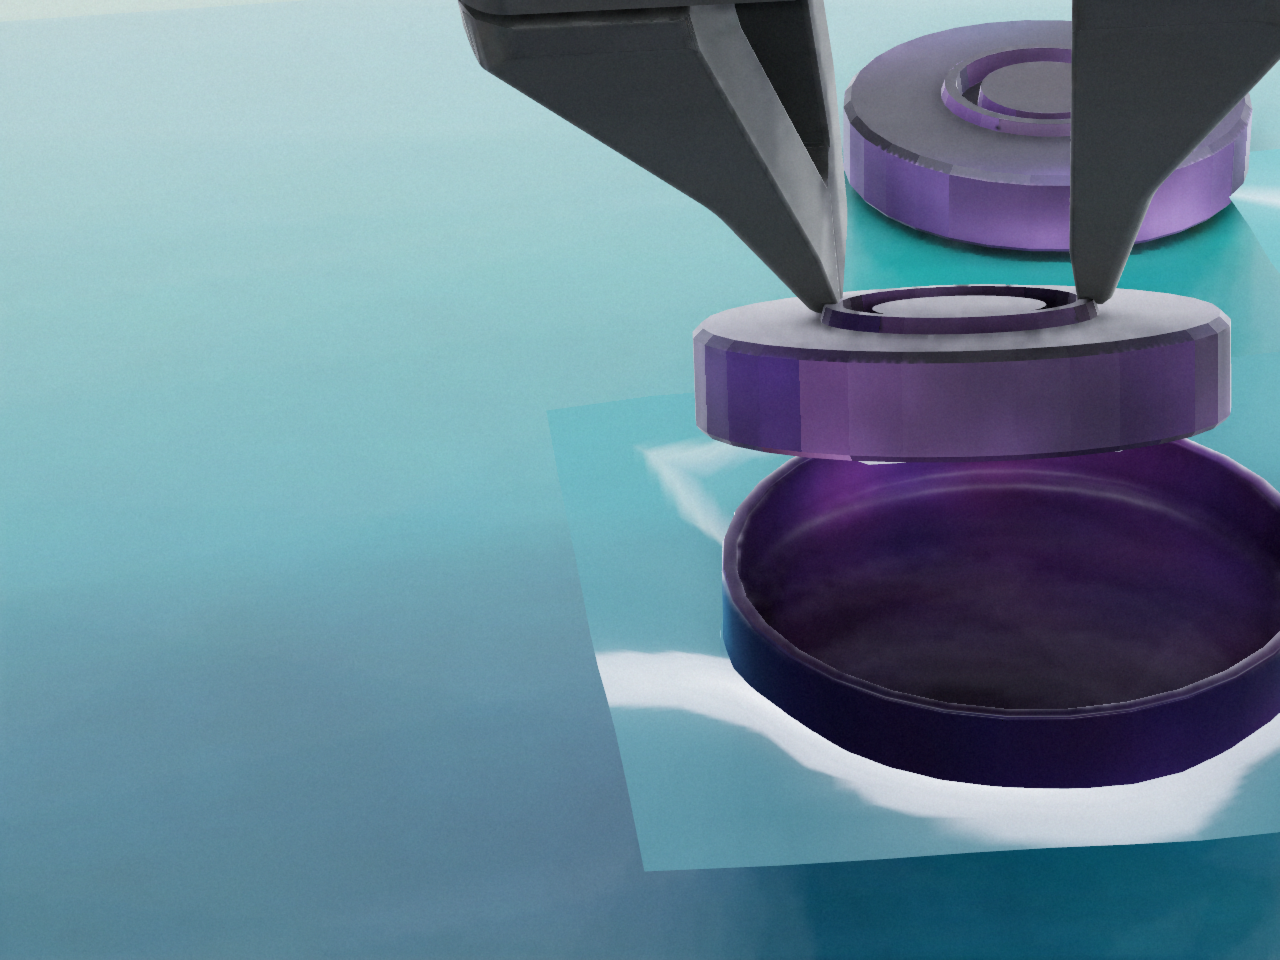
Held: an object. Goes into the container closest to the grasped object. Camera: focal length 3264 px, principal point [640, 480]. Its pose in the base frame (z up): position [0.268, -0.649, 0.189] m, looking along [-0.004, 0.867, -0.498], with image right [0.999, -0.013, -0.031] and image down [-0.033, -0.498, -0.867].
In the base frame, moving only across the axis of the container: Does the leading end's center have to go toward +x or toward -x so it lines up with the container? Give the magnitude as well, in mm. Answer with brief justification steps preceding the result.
Move to the right ≈ 6.2 mm, along [0.99, -0.12, 0.00]
Move away from the viewer ≈ -4.1 mm, along [0.12, 0.99, 0.00]
x: 6.2 × 0.99 + -4.1 × 0.12 = 5.6 mm
Final answer: +x, 5.6 mm
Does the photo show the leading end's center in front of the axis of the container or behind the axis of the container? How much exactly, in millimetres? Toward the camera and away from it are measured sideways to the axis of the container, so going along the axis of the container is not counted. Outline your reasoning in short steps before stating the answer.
Leading end at [961, 431], container at [1018, 550]
Gap along the axis ≈ 11.7 mm
Pushed straight in, it lands at [959, 528]
Its miss has a component of 20.1 px away from the viewer
Scale that way ≈ 4.92 px/mm
Offset = 20.1 / 4.92 = 4.1 mm
Final answer: behind, 4.1 mm
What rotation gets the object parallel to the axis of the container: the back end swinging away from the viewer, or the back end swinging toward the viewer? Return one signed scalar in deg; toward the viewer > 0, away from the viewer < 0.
20
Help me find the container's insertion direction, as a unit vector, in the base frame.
[0.00, 0.00, -1.00]
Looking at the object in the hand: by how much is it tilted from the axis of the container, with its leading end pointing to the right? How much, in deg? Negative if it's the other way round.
3
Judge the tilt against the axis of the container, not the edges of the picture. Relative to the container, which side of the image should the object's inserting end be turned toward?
Left
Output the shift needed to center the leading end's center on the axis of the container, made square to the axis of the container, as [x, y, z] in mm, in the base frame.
[5.7, -4.8, 0.0]
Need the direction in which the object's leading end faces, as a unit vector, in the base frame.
[0.00, -0.34, -0.94]
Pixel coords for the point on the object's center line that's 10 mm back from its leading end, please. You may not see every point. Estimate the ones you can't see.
[959, 335]
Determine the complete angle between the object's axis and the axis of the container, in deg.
20 degrees
